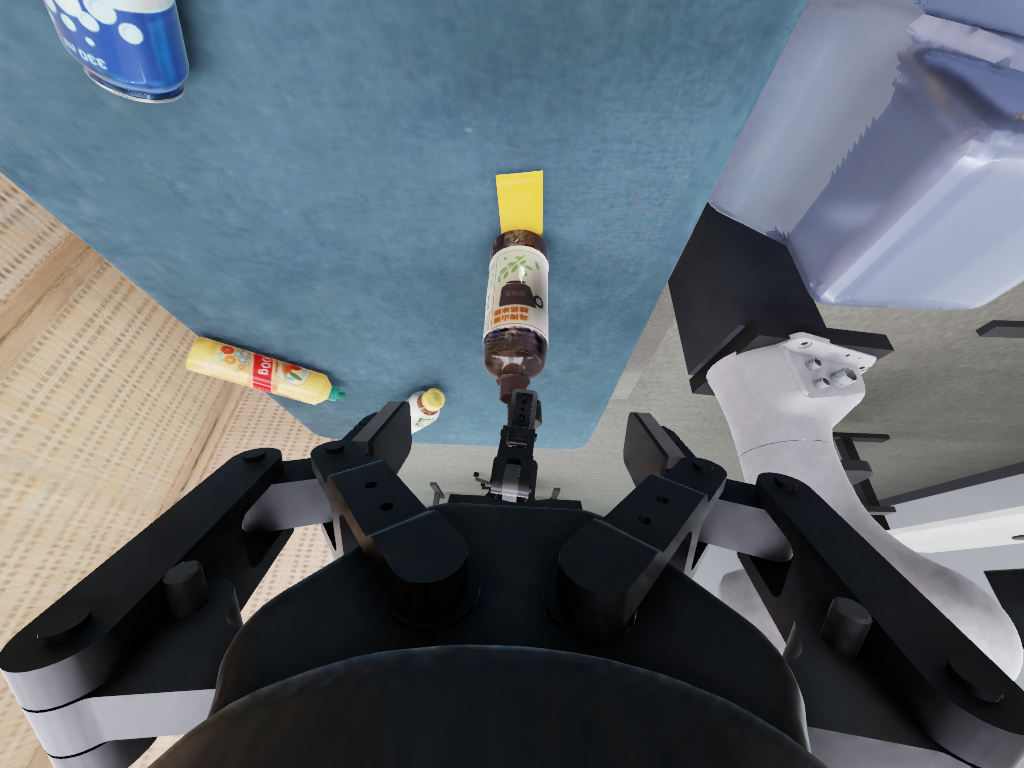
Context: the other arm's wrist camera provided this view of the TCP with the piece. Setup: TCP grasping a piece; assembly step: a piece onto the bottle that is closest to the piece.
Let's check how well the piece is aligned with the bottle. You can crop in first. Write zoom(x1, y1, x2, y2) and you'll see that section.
zoom(460, 350, 560, 450)
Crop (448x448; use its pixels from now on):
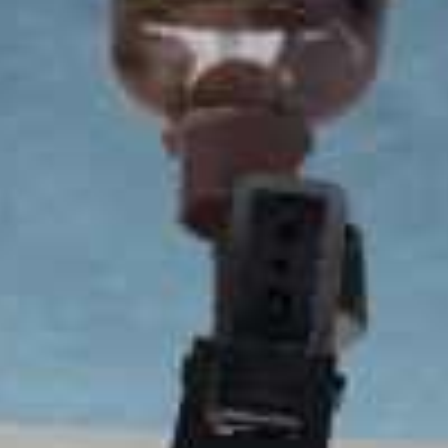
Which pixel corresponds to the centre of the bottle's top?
(234, 219)
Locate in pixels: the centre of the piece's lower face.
(286, 245)
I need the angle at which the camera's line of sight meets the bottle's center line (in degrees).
62.7°
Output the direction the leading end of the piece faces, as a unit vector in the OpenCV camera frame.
[-0.03, -0.86, 0.50]
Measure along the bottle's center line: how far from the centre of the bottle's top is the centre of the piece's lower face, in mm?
4.8 mm
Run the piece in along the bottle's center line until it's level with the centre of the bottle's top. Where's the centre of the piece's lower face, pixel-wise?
(287, 223)
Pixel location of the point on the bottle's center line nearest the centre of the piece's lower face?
(233, 241)
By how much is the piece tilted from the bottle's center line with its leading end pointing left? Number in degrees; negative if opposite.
+4.4
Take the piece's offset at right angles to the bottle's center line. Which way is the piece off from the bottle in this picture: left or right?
right
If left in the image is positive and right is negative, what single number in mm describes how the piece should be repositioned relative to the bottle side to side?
+10.7 mm
